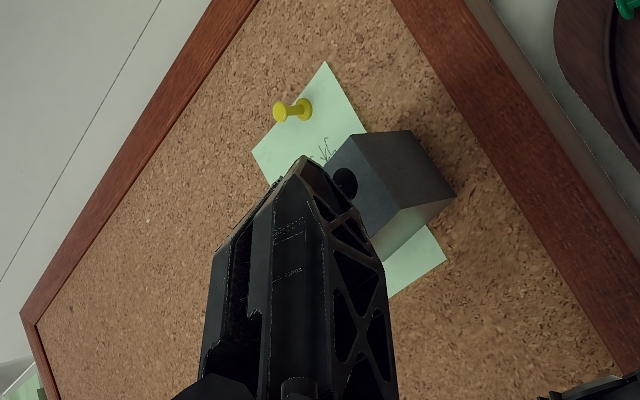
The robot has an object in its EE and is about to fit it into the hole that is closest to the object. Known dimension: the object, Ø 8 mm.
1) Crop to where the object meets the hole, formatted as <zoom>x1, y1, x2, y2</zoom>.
<zoom>280, 140, 380, 240</zoom>
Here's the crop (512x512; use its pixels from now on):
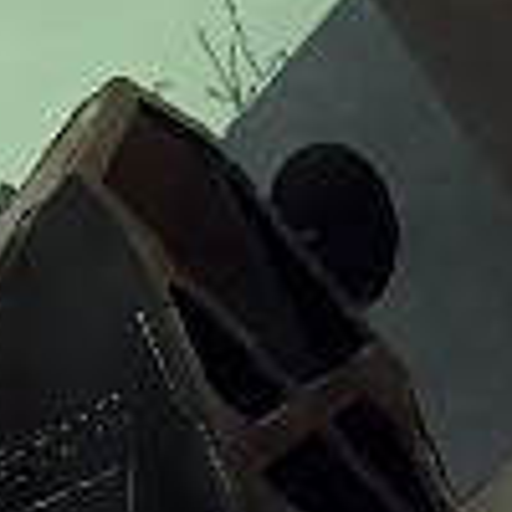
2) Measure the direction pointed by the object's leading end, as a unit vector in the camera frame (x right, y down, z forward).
[0.57, -0.15, 0.81]
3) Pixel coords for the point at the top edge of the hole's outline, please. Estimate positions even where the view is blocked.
(316, 142)
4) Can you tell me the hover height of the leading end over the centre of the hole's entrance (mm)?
1.0 mm
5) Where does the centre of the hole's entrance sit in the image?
(330, 230)
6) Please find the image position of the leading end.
(316, 233)
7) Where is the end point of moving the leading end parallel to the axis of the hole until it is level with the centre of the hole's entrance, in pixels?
(328, 231)
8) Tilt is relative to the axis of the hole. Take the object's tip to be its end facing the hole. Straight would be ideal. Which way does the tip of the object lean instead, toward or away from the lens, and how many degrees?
Away from the lens, 9°
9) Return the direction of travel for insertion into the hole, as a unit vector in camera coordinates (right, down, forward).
[0.70, -0.13, 0.70]
